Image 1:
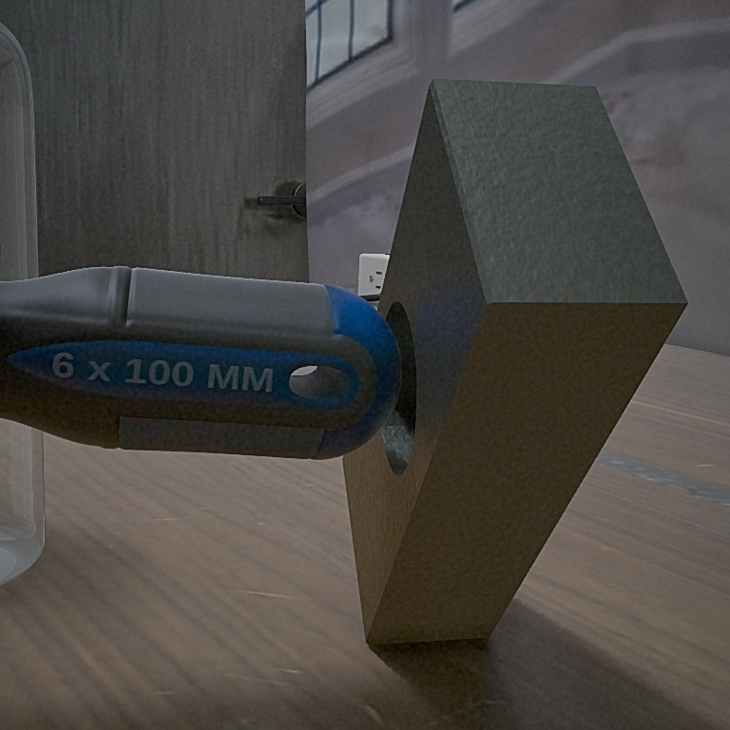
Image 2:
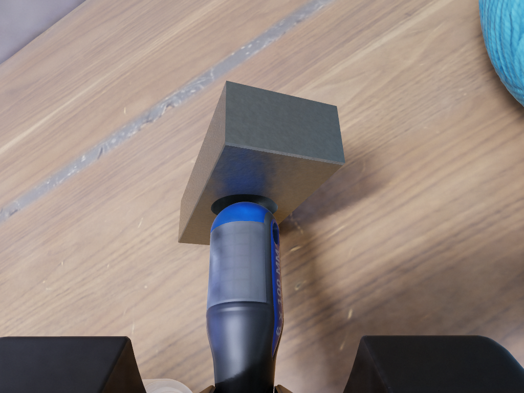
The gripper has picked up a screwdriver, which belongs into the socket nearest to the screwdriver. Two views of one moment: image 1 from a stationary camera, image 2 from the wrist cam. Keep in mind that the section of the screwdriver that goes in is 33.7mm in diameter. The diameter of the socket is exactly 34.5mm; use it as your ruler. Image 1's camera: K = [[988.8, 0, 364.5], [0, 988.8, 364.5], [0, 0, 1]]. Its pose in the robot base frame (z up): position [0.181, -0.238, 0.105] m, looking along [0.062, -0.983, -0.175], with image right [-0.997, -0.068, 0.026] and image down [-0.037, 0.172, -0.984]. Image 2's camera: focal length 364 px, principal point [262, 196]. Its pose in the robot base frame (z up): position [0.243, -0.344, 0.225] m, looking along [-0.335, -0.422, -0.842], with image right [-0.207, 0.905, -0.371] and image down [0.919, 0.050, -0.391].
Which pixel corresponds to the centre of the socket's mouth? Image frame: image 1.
[396, 388]
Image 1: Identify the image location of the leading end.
[395, 377]
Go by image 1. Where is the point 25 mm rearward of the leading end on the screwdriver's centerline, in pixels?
[270, 368]
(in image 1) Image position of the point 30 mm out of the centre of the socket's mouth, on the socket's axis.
[245, 390]
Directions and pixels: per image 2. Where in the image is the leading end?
[245, 207]
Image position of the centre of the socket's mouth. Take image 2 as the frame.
[244, 208]
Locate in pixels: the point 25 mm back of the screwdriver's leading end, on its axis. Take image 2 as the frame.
[245, 253]
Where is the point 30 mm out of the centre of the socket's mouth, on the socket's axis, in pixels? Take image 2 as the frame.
[244, 265]
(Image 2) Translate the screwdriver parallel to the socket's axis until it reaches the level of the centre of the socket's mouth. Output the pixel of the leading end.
[244, 206]
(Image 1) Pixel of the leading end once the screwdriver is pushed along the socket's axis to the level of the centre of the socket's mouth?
[398, 377]
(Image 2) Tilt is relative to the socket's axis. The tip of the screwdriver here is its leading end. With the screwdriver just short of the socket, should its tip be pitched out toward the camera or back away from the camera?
Out toward the camera
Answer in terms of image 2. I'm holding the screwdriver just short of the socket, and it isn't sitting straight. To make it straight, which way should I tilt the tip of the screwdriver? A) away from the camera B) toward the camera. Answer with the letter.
B
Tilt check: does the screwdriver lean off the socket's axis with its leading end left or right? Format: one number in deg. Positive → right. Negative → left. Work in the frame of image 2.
0
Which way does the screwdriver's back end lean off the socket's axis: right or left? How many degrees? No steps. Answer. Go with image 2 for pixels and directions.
0 deg
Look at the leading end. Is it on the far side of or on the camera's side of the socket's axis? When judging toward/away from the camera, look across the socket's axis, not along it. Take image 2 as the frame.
camera's side
